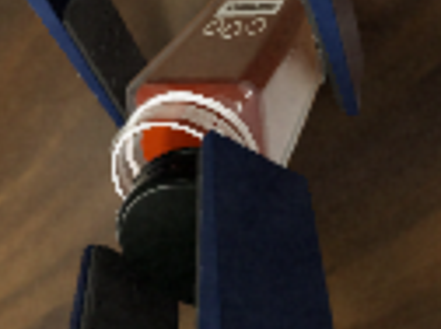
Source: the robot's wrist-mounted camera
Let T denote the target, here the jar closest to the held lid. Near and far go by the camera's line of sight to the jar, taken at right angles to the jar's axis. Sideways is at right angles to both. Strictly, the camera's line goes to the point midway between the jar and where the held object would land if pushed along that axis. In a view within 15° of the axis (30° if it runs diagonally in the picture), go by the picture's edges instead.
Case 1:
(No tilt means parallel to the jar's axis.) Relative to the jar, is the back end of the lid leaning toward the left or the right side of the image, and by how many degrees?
Toward the right side, 3 degrees

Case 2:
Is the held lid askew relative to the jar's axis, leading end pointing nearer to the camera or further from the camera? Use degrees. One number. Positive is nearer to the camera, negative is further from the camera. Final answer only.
0
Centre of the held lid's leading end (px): (211, 217)
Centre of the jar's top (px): (173, 181)
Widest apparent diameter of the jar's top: 140 px
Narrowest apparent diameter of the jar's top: 108 px
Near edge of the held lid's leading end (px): (249, 158)
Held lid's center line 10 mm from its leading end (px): (199, 242)
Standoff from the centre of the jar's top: 8.0 mm
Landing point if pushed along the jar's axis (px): (221, 199)
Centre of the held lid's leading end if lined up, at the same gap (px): (161, 198)
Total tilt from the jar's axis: 3°
